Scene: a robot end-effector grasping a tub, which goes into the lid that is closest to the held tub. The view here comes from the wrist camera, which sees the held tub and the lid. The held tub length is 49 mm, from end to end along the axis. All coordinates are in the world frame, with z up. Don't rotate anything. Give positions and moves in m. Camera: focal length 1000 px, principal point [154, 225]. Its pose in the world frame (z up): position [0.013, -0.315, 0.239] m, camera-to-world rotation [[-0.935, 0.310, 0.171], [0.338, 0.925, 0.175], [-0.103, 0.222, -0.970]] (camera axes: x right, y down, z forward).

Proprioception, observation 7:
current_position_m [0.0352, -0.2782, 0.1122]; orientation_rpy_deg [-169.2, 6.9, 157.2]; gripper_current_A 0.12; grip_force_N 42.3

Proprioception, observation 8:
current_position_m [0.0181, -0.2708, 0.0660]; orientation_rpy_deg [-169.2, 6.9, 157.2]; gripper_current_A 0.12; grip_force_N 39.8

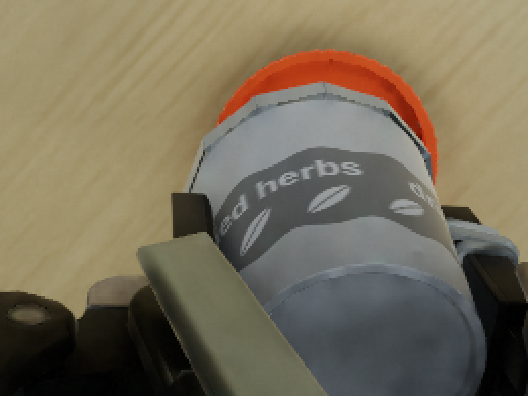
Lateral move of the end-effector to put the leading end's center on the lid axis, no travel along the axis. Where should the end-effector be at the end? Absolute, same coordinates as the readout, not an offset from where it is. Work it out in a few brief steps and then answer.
Now at [0.0181, -0.2708, 0.0660]
Move by [-0.0049, 0.0031, 0.0000]
x: 0.0181 - 0.0049 = 0.0132
y: -0.2708 + 0.0031 = -0.2677
z: 0.0660 + 0.0000 = 0.0660
=> [0.0132, -0.2677, 0.0660]
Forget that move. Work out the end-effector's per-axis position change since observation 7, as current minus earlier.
[-0.0171, 0.0074, -0.0462]
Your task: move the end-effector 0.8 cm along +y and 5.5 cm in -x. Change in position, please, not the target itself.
[-0.0550, 0.0080, 0.0000]
